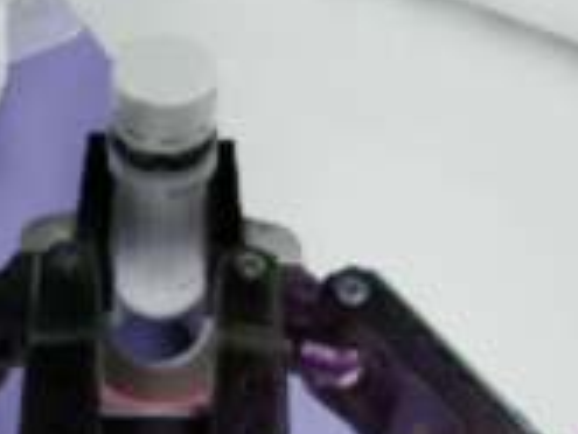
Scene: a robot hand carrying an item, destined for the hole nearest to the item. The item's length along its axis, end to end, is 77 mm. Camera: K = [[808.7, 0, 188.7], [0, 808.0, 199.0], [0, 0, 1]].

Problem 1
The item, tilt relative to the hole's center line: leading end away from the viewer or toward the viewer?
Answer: toward
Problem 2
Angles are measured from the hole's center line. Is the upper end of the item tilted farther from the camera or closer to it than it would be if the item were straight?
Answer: farther
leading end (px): (158, 287)
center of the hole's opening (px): (159, 317)
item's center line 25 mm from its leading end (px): (160, 230)
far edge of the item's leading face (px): (165, 253)
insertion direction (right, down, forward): [-0.10, 0.55, 0.83]
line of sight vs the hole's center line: 25 degrees
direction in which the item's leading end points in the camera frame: [-0.04, 0.64, 0.76]
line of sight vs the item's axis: 34 degrees
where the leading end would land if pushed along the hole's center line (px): (154, 317)
